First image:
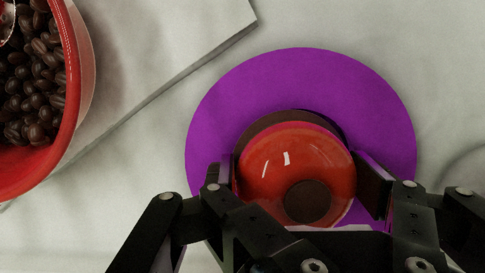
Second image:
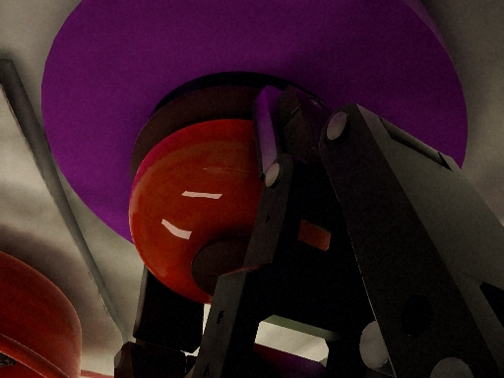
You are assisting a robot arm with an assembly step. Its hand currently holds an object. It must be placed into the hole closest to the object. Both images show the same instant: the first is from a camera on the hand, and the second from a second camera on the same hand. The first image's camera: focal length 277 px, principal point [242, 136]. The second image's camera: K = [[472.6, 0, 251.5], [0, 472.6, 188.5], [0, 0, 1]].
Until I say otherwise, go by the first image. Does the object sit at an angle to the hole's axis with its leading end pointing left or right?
Left
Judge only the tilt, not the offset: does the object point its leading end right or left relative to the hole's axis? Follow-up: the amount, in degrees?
8° left
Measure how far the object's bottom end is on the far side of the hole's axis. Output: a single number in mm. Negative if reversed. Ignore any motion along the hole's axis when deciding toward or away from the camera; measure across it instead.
-2.1
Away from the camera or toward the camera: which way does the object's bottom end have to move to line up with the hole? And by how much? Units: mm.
2.1 mm away
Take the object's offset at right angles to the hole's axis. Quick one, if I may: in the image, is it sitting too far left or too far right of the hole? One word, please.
left
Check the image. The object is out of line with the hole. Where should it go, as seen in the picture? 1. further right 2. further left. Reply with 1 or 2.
1
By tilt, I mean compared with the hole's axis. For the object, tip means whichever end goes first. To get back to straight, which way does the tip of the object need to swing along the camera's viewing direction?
Away from the camera
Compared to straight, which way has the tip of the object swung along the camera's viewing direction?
Toward the camera
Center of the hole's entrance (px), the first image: [295, 166]
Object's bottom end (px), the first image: [287, 167]
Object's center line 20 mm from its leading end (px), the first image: [295, 180]
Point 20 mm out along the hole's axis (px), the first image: [297, 179]
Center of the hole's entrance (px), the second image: [246, 164]
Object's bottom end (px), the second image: [235, 179]
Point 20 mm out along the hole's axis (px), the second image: [239, 205]
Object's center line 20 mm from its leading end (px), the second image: [232, 216]
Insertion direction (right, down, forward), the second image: [0.11, -0.69, 0.71]
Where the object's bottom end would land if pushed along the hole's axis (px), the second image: [236, 171]
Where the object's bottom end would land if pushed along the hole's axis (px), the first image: [287, 164]
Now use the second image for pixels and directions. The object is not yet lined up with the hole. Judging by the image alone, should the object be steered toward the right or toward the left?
Toward the right
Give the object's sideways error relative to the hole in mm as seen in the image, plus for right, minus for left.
-3.0 mm
